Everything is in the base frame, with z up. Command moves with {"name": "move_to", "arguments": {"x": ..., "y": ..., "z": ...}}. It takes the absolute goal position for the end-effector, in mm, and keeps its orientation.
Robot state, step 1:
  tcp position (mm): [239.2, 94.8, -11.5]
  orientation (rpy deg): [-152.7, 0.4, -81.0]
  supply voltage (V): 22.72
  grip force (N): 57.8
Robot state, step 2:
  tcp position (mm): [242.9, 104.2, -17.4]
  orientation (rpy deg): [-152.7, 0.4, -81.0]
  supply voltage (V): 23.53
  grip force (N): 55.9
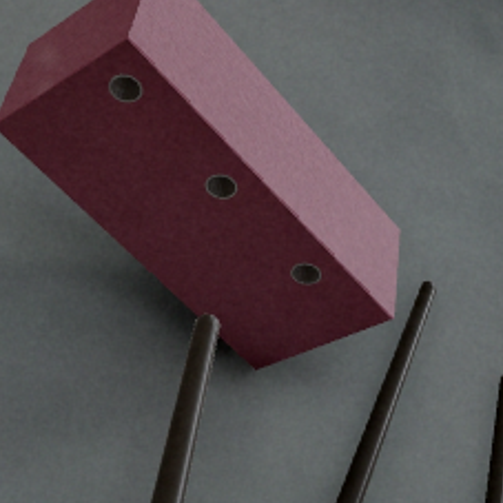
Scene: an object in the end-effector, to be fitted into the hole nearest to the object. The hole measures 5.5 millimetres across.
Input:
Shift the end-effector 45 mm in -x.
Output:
{"name": "move_to", "arguments": {"x": 197.9, "y": 104.2, "z": -17.4}}
